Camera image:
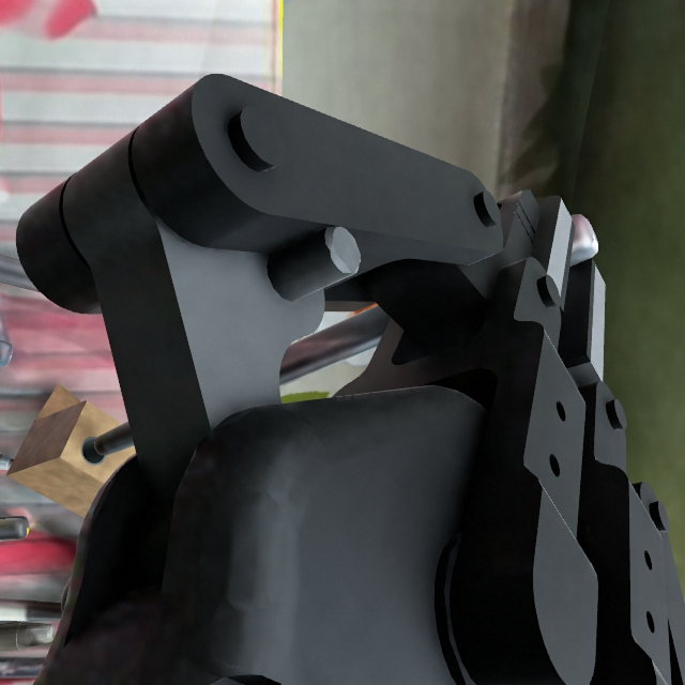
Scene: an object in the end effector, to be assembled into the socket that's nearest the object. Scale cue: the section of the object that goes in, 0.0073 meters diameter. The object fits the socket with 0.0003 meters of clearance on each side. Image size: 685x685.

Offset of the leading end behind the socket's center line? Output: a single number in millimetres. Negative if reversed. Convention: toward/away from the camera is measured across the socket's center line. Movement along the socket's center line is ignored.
-1
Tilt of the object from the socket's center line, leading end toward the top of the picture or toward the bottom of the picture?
Down
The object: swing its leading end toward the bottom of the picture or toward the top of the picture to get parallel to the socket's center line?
Up
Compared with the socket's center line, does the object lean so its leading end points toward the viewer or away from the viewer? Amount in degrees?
Toward, 6°
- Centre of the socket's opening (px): (93, 450)
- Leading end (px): (101, 446)
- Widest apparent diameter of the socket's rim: 25 px
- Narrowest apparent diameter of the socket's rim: 22 px
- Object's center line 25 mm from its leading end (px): (156, 422)
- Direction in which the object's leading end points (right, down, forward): [-0.81, 0.35, 0.47]
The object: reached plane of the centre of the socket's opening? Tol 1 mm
No
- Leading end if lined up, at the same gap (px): (104, 447)
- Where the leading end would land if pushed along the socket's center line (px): (90, 450)
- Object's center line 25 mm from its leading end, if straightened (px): (151, 429)
